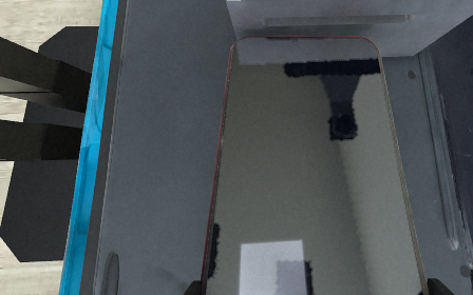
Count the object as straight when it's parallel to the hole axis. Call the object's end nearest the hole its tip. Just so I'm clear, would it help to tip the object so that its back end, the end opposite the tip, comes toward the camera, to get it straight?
No
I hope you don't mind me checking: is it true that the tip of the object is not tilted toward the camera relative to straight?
Yes
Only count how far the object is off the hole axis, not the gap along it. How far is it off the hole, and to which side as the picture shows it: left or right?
19.5 mm to the left
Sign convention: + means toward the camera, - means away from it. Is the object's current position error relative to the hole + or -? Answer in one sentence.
The error is -.
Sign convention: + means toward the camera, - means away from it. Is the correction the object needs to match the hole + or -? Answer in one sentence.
The correction is +.
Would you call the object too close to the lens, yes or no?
No
